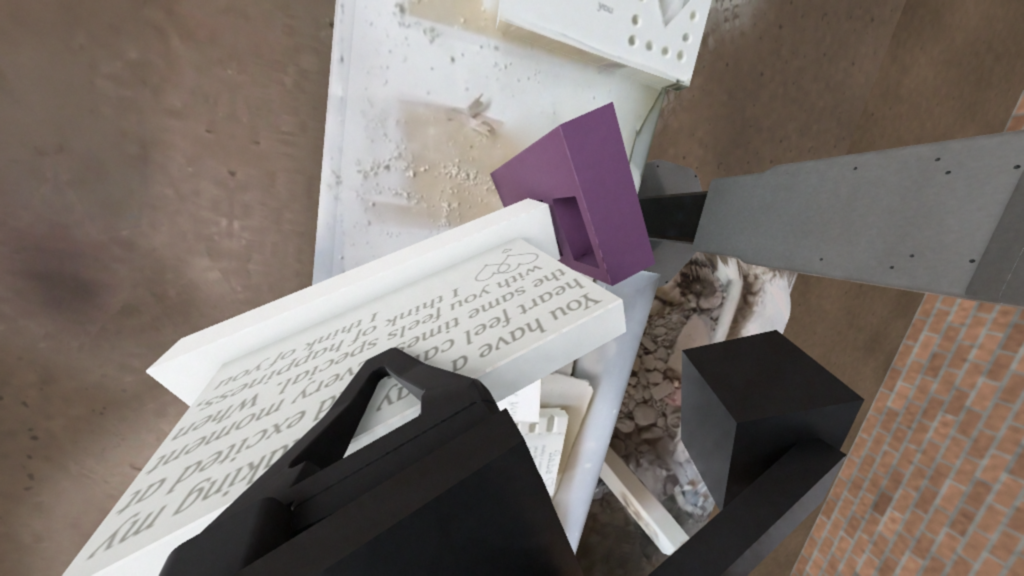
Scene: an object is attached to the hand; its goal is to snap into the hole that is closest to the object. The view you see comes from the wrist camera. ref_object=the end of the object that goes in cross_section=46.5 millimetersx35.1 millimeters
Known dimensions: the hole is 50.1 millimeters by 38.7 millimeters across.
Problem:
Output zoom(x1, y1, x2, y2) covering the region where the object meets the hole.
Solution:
zoom(350, 140, 640, 430)
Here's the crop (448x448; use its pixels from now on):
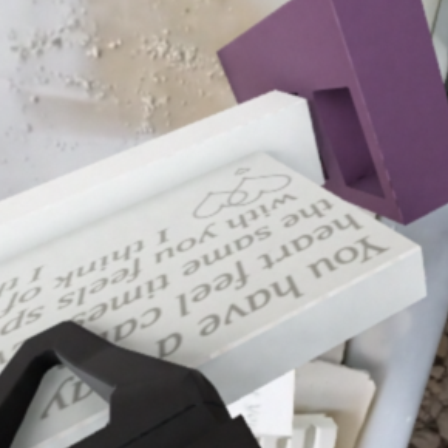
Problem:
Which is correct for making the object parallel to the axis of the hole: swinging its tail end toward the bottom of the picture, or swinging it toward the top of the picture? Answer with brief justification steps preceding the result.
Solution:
Leading end at (300, 136)
50 mm back along its center line: (215, 172)
If it were straight, that would be at (216, 176)
The difference has a component of 3.6 px toward the top of the picture
At about 1.97 px/mm, that's 3.6 / 1.97 = 1.8 mm
Its tail end leans asin(1.8 / 50) = 2° that way, so its leading end points toward the bottom of the picture
=> down
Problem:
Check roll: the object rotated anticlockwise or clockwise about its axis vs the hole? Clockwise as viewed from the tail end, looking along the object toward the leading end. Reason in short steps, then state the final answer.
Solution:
Across its leading end, its midline runs from (290, 93) to (309, 174)
Matched to the hole, that would run from (286, 93) to (313, 176)
So it's rolled about 11° clockwise
=> clockwise
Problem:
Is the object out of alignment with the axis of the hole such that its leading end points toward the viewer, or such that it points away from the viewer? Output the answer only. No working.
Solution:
away
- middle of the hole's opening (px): (301, 136)
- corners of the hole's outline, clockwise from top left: (274, 95), (297, 92), (330, 180), (304, 171)
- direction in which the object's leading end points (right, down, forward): [0.89, -0.42, 0.21]
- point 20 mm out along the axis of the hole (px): (270, 151)
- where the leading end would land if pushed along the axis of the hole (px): (310, 131)
